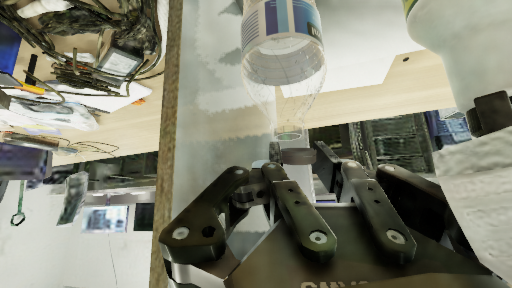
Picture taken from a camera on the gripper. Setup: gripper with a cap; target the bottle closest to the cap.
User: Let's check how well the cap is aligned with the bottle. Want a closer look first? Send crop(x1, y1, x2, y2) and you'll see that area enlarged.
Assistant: crop(260, 90, 360, 190)
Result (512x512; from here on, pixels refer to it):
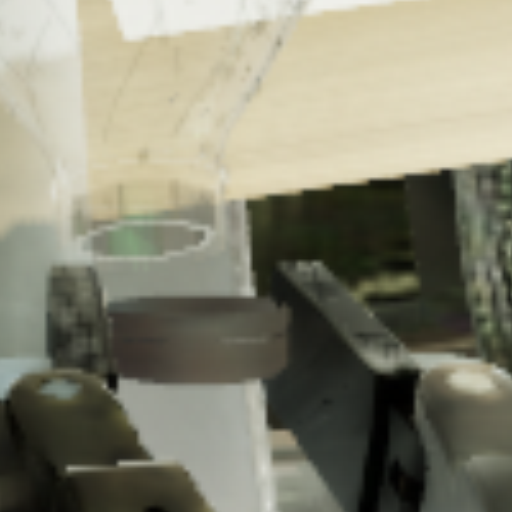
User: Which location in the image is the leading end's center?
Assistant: [192, 304]
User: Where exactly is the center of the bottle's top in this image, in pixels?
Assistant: [142, 241]
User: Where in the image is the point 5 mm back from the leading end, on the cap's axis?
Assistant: [192, 339]
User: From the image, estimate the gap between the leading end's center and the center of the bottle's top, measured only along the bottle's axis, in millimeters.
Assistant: 9.2 mm
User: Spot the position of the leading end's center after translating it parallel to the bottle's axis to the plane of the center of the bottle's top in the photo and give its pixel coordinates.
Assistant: [186, 242]
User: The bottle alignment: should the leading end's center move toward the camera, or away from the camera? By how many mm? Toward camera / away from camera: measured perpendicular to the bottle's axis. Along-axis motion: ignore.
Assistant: Hard to tell from this view: somewhere between 9.0 mm toward and 2.0 mm away. I'd look again from closer, or from another side.
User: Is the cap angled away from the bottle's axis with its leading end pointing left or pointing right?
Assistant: right
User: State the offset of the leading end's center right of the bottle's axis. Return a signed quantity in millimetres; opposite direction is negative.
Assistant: 6.3
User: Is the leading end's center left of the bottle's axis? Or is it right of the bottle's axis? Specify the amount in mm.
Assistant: right, 6.3 mm
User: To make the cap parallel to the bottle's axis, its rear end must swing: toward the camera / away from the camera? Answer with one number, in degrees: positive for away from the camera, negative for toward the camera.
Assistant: -19.1
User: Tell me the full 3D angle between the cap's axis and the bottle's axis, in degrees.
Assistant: 19.4 degrees
